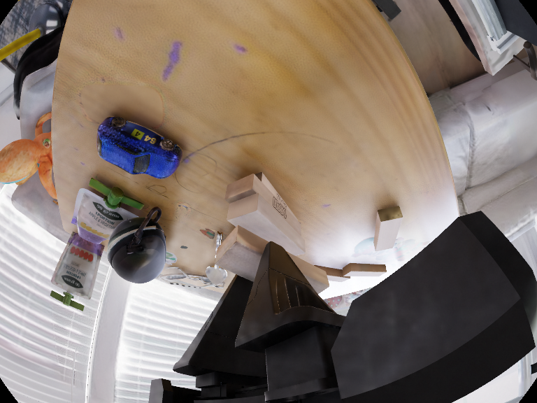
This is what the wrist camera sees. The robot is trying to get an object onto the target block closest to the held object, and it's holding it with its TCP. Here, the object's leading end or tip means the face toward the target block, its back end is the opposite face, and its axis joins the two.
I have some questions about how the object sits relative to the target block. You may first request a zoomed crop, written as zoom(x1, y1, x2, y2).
zoom(190, 150, 340, 300)
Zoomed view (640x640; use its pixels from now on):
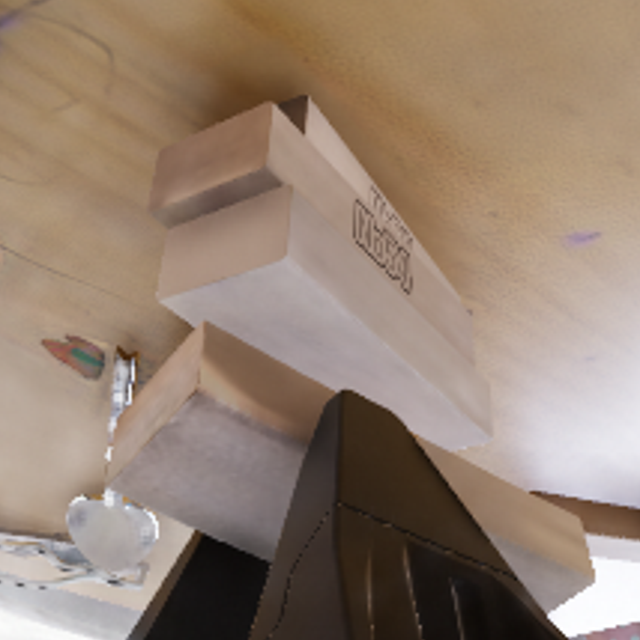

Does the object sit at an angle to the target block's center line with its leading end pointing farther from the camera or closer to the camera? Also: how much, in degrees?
farther, 20.0 degrees

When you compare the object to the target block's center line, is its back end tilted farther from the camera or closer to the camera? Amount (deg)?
closer, 20.0 degrees

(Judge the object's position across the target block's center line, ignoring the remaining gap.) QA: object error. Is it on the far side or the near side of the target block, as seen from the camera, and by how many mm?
Near side, 11.4 mm

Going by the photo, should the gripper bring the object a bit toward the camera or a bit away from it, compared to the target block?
A bit away from the camera, 11.4 mm.

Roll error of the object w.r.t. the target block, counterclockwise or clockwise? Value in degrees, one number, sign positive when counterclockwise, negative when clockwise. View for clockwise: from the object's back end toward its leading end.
20.4

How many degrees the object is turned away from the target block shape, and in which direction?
20.4° counterclockwise

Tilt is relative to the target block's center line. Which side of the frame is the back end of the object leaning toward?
Right

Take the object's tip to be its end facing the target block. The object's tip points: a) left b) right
a

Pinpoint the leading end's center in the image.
[365, 475]

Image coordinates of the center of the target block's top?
[345, 382]

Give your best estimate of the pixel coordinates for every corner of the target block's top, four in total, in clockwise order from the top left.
[151, 300], [286, 255], [496, 442], [384, 466]

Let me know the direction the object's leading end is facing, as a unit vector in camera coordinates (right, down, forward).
[-0.04, -0.54, 0.84]

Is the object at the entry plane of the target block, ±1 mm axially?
no

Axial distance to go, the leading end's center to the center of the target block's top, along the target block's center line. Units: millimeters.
22.4 mm

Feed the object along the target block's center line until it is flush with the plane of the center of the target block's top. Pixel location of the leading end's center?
[367, 352]

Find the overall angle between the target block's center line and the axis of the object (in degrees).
20.4 degrees
